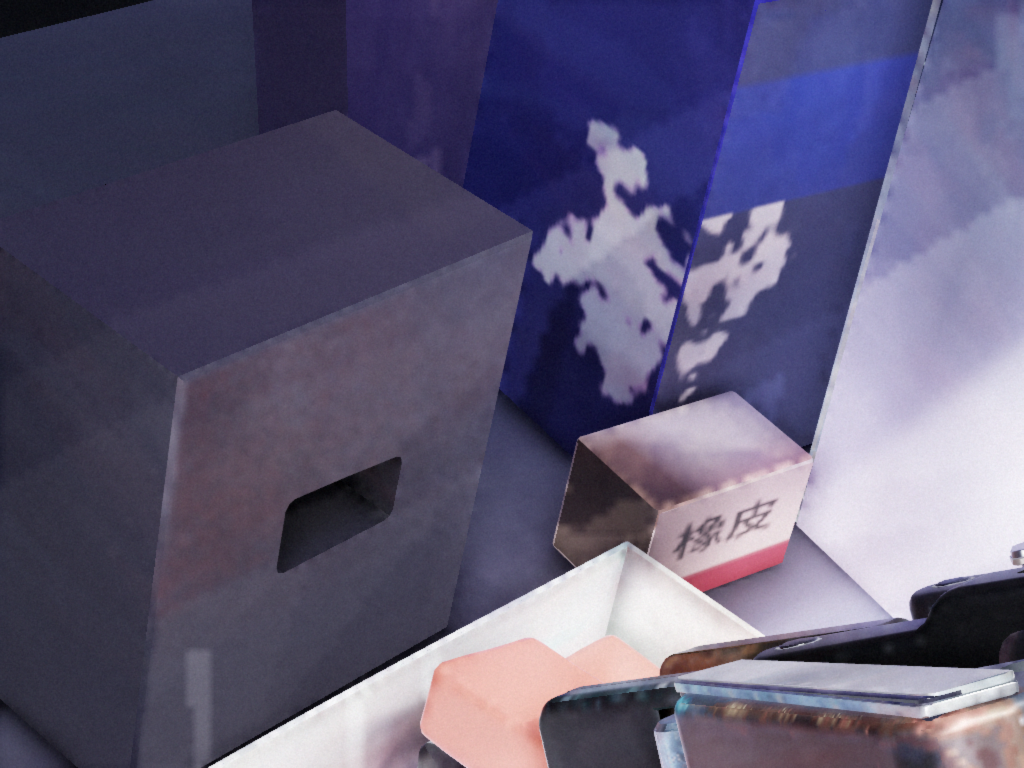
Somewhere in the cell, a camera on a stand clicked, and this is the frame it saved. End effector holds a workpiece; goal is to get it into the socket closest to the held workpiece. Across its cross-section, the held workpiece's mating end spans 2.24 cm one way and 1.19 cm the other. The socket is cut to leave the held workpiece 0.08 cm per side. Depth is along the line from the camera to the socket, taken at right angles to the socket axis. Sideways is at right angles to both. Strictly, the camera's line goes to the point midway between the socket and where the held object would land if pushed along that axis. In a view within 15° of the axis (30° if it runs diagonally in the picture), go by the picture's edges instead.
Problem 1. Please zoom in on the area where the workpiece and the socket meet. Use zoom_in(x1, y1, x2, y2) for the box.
zoom_in(120, 238, 650, 768)
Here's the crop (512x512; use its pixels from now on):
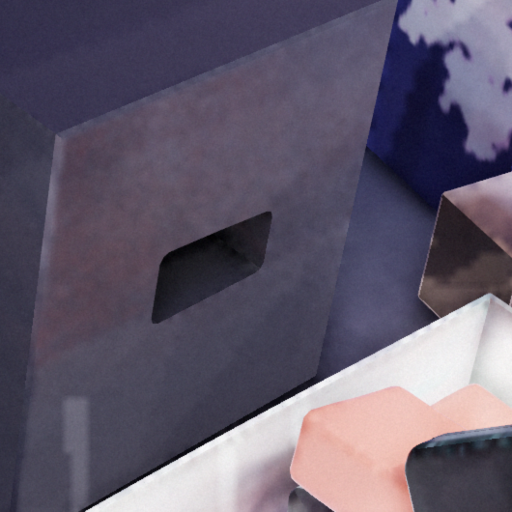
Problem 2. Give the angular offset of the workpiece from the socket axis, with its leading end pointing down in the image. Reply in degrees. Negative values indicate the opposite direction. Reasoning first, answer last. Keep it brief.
Leading end at (342, 425)
10 mm back along its center line: (393, 459)
If it were straight, that would be at (392, 463)
The difference has a component of 3.7 px up in the image
At about 7.08 px/mm, that's 3.7 / 7.08 = 0.5 mm
Its rear end leans asin(0.5 / 10) = 3° that way, so its leading end points down in the image
Answer: 3
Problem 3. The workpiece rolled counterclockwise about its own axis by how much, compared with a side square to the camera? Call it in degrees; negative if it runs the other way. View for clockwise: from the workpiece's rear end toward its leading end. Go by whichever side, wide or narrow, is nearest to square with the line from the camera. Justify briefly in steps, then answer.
Across its leading end, its midline runs from (332, 459) to (351, 390)
Square to the camera, that would run from (319, 459) to (364, 391)
So it's rolled about 34° counterclockwise
Answer: 34
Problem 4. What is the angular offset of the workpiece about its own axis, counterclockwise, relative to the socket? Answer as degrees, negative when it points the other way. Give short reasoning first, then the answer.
Across its leading end, its midline runs from (332, 459) to (351, 390)
Matched to the socket, that would run from (337, 456) to (346, 392)
So it's rolled about 11° clockwise
Answer: -11
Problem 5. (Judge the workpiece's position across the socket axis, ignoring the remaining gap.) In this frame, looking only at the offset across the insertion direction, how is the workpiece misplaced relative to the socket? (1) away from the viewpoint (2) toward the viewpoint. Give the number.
1
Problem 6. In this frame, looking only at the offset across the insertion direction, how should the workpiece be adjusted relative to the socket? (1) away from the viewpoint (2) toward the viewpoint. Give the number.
2
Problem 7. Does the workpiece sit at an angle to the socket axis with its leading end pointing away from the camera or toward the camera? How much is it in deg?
away, 4 degrees
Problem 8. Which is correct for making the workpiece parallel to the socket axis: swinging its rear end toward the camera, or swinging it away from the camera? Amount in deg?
away, 4 degrees
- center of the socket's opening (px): (213, 263)
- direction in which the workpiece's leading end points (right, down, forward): [-0.74, -0.42, 0.53]
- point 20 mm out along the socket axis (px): (308, 333)
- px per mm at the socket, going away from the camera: 3.4
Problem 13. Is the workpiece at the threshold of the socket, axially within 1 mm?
no
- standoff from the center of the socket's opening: 30.9 mm
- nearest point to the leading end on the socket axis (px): (363, 373)
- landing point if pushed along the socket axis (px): (194, 313)
